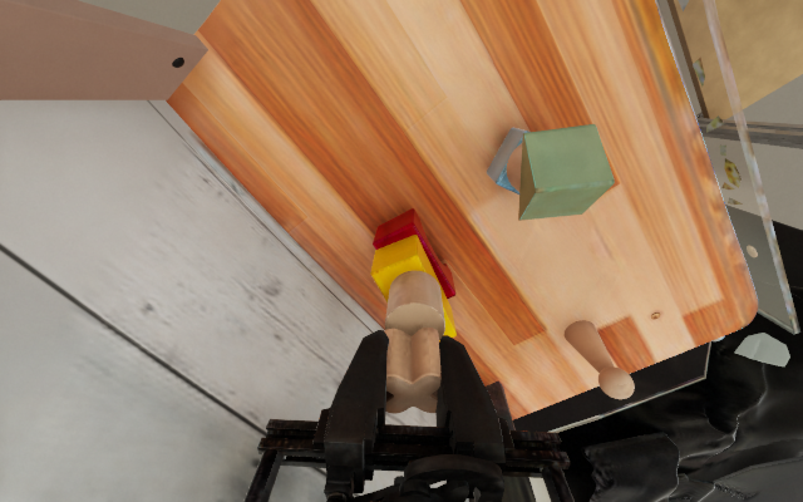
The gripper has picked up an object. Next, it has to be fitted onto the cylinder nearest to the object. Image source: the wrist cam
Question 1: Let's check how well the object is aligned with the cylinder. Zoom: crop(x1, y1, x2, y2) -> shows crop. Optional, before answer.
crop(300, 260, 470, 430)
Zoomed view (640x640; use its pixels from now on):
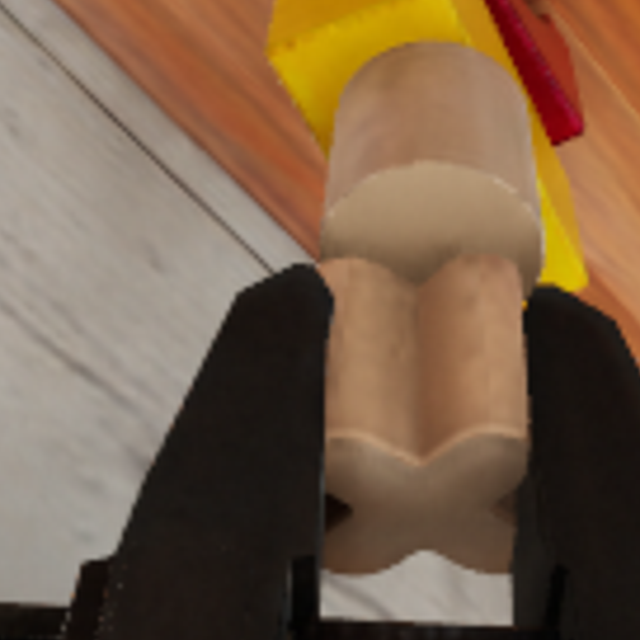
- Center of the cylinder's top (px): [432, 256]
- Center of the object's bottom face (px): [419, 328]
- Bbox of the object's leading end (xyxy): [308, 250, 521, 399]
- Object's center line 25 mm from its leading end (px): [420, 510]
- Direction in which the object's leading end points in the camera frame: [0.02, -0.52, 0.85]
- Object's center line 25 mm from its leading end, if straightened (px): [417, 498]
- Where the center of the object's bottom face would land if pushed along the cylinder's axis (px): [419, 320]
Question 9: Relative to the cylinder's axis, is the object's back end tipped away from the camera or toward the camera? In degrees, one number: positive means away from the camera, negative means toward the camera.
5
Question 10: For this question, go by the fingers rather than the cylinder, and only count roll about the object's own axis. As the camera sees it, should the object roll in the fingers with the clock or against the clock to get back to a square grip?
with the clock
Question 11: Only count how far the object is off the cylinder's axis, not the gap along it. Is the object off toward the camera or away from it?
away
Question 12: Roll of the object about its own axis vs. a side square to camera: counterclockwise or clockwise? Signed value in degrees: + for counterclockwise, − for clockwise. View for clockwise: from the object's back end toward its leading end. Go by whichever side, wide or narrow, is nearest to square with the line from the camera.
3
